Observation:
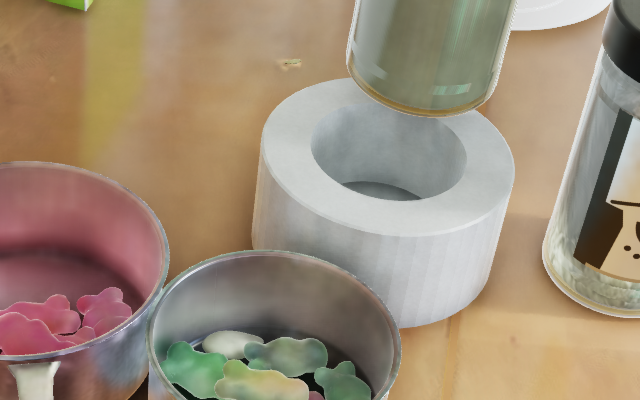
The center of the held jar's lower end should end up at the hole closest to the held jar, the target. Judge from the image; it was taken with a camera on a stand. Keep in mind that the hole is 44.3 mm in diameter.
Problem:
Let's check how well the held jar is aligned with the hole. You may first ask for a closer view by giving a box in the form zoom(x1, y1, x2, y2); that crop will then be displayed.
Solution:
zoom(230, 0, 610, 380)
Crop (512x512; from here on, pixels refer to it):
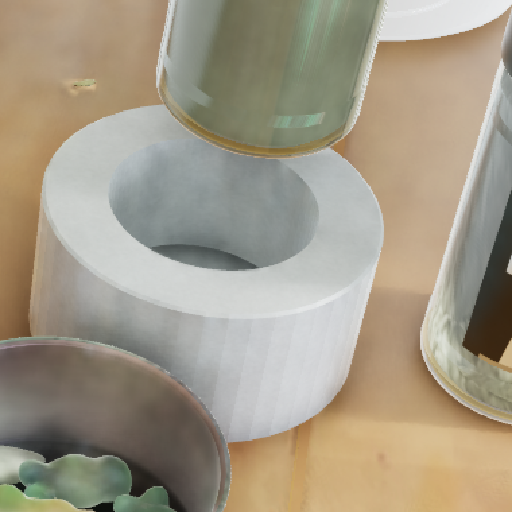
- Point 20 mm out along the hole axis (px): (228, 123)
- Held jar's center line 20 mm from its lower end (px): (273, 19)
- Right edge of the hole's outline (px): (319, 221)
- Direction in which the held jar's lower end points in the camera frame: [-0.12, 0.72, 0.69]
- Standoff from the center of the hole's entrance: 13.5 mm

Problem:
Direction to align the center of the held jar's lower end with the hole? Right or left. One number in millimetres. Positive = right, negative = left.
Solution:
-4.7

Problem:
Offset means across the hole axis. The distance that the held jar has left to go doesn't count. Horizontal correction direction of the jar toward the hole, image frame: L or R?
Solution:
L
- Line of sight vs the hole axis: 52.9°

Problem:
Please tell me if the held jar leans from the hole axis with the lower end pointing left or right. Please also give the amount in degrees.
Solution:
Left, 1.2°
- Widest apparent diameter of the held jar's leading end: 203 px
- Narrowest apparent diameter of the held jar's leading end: 123 px

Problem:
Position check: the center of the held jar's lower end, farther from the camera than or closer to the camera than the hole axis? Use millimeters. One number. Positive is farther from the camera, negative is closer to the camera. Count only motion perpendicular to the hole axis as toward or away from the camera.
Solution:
21.1

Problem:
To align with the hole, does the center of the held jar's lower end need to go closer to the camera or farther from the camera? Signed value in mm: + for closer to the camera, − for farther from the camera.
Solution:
21.1
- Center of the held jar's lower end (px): (256, 96)
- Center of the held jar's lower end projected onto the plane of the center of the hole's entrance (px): (246, 147)
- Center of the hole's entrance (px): (214, 201)
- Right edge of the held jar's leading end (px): (356, 116)

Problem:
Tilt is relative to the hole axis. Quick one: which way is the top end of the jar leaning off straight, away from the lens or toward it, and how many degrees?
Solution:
Toward the lens, 3.6°
